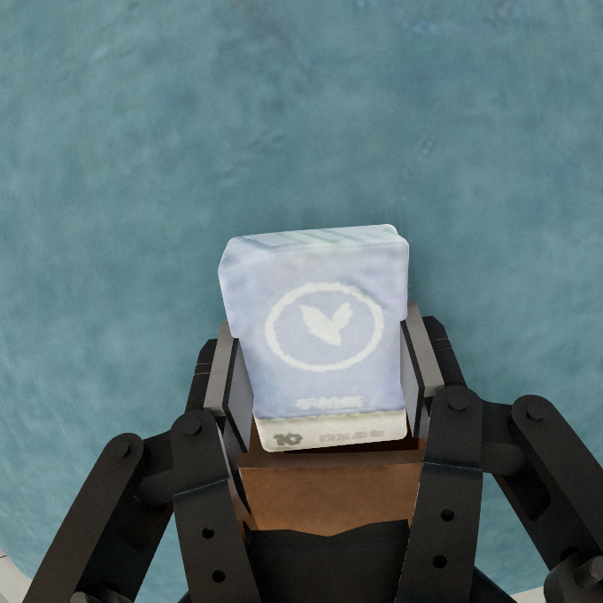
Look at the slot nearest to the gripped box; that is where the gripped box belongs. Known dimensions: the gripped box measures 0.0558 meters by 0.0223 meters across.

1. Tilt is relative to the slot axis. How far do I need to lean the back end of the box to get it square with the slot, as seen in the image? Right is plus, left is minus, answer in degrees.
3°

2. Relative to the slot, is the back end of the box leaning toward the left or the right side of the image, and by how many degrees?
Toward the left side, 3 degrees

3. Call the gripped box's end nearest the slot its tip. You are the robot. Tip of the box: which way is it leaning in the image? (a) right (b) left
a

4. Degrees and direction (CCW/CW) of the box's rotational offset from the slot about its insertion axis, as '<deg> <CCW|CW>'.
2 CCW

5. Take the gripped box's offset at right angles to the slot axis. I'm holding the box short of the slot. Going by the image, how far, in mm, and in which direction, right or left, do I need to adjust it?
8 mm, right

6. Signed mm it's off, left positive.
8 mm

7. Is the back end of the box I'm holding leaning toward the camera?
Yes.

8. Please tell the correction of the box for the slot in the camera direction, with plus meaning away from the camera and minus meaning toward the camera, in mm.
+3 mm
